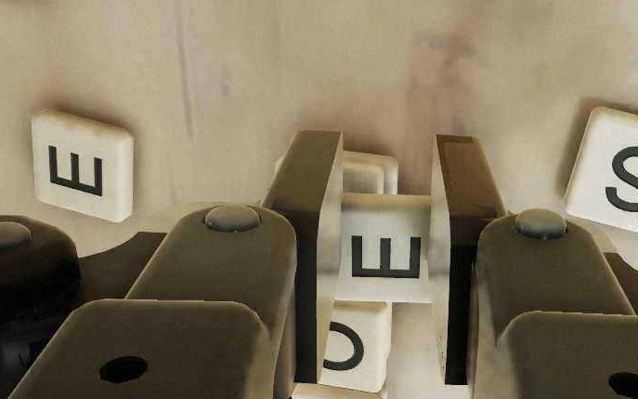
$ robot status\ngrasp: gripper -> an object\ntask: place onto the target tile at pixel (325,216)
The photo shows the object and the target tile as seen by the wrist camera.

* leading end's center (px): [387, 243]
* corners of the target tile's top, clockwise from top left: [272, 159], [378, 172], [376, 270], [276, 256]
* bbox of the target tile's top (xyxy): [272, 159, 378, 270]
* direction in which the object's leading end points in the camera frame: [-0.02, -0.51, 0.86]
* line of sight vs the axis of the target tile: 31°
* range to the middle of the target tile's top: 12.8 cm
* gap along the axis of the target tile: 5.8 mm
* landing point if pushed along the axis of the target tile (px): [395, 228]
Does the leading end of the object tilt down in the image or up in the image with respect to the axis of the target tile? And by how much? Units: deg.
6° up
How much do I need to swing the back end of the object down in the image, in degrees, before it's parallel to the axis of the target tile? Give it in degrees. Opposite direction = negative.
-6
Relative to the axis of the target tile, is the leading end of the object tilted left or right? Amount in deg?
12° left
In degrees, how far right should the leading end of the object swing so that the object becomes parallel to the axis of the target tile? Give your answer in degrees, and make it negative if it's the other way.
12
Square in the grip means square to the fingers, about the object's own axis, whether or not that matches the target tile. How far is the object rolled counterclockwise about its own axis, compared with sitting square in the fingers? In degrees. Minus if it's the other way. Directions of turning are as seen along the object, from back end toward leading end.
1
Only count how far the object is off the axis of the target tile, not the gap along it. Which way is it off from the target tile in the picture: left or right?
Right
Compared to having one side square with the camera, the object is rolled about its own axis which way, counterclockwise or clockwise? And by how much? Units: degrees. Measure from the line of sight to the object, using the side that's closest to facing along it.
2° counterclockwise
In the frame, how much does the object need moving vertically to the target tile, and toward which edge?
1.3 mm, toward the top edge
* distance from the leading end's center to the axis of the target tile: 12.9 mm
